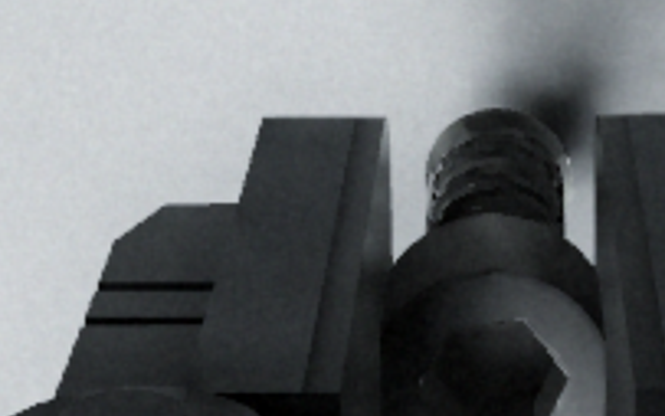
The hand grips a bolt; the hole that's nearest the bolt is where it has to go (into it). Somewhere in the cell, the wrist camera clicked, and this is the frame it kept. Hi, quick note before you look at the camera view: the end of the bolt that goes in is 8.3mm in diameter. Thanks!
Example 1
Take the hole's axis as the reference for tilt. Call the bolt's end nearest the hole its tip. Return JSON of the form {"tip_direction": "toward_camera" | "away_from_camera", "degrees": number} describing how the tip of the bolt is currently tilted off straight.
{"tip_direction": "away_from_camera", "degrees": 3}
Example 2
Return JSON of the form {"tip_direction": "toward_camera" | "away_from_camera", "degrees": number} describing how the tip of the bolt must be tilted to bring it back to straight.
{"tip_direction": "toward_camera", "degrees": 3}
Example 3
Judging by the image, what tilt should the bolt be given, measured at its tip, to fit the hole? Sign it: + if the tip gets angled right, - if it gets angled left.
6°
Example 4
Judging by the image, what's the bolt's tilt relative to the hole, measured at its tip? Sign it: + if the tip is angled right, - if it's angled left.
-6°
